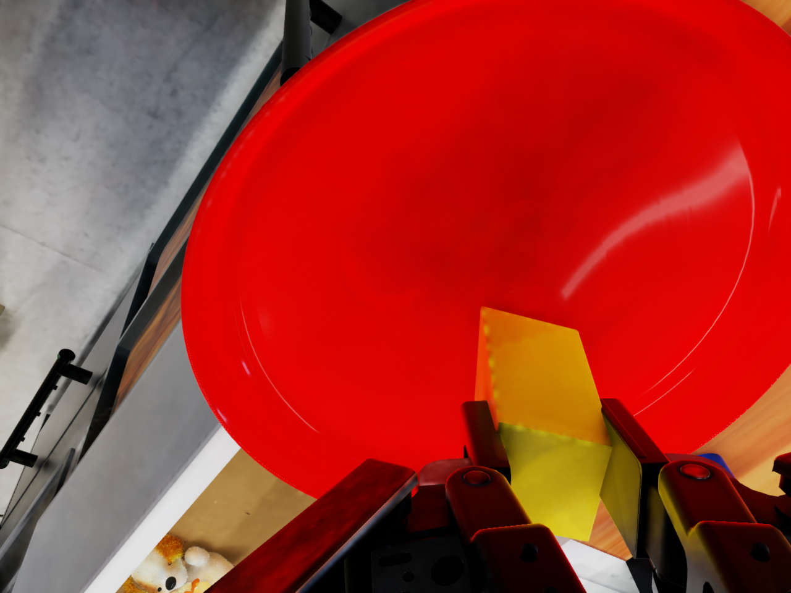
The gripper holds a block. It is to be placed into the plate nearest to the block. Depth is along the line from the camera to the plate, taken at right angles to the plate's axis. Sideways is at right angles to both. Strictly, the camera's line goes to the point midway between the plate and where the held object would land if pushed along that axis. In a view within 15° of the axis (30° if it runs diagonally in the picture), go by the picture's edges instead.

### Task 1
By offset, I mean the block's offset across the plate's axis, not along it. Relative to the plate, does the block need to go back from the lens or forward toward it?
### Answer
Forward toward the lens, 12 mm.
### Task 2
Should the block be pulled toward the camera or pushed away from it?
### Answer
pulled
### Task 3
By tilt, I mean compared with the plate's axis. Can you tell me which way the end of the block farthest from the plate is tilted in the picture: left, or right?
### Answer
Left
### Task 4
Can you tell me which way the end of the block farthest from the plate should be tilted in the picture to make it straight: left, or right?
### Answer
Right
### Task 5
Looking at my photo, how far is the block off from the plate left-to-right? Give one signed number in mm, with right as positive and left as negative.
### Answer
-4 mm
